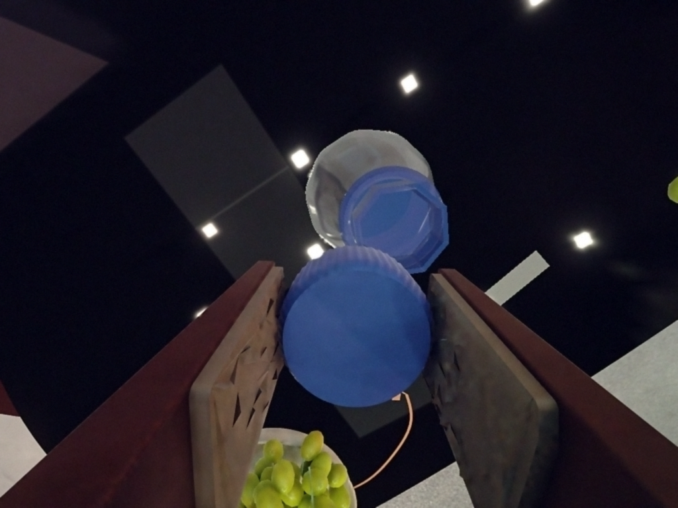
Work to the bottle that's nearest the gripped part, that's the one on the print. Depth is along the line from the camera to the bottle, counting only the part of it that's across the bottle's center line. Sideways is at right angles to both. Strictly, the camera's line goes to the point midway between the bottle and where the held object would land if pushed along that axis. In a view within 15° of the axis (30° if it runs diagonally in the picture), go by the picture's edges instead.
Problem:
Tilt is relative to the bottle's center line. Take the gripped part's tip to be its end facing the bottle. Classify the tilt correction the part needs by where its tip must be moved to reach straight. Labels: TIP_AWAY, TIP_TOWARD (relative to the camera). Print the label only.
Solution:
TIP_TOWARD

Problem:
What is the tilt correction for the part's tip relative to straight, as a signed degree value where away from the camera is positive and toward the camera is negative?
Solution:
-5°

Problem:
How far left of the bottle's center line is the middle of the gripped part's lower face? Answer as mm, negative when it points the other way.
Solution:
18

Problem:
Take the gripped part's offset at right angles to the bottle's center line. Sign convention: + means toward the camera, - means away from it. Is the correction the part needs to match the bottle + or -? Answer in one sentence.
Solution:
The correction is +.

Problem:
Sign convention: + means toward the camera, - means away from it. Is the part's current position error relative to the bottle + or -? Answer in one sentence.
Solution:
The error is -.

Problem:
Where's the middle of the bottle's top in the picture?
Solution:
(402, 232)

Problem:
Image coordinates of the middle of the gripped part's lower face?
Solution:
(352, 309)

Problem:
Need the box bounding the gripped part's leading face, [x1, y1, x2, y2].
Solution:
[287, 245, 418, 368]

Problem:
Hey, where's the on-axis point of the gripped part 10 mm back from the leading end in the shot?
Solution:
(355, 327)

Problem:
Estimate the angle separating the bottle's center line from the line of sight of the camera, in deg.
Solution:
17 degrees

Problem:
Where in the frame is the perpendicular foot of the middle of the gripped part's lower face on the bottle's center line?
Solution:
(413, 244)

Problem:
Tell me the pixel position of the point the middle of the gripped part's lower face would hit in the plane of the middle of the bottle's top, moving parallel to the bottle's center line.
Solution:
(350, 289)

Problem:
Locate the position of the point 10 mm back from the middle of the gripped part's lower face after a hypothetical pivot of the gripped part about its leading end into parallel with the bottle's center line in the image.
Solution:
(355, 331)
